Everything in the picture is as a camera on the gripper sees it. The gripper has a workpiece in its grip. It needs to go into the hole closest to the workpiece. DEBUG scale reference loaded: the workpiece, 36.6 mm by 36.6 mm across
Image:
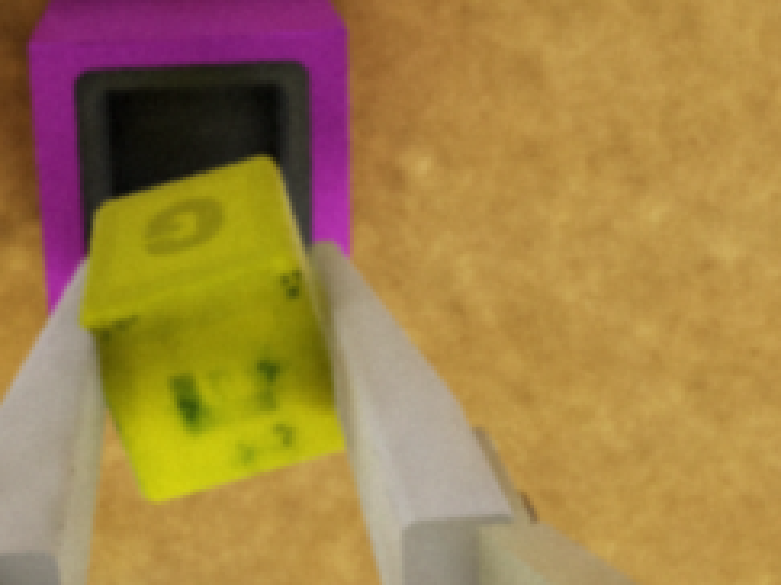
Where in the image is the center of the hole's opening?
(195, 175)

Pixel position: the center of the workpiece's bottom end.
(209, 254)

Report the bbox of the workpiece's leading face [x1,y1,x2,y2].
[94, 149, 320, 354]

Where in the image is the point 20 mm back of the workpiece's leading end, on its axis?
(214, 321)

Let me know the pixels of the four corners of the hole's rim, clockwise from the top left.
(95, 90), (288, 81), (292, 256), (106, 266)

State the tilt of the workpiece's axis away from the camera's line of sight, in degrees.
33

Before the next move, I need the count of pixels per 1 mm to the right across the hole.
4.6

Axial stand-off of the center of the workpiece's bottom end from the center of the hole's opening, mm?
19.4 mm

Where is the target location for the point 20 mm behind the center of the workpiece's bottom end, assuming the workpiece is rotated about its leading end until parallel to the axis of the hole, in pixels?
(213, 318)

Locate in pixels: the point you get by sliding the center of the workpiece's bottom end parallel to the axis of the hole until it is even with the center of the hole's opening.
(206, 204)

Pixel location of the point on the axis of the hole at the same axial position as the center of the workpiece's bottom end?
(198, 221)

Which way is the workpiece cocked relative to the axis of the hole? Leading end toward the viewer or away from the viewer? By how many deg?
2° toward

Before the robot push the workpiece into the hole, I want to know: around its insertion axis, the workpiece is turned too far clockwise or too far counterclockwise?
Too far counterclockwise

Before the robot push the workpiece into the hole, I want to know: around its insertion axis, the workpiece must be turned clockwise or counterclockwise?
Clockwise

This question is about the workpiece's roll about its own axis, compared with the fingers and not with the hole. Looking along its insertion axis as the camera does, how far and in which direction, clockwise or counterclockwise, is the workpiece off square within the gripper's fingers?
It's 14° counterclockwise off square in the fingers.

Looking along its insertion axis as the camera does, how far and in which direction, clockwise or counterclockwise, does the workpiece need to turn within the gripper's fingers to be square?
It needs to turn 14° clockwise in the fingers.

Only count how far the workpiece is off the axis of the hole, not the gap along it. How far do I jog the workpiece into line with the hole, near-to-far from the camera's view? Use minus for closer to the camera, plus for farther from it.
-7.1 mm
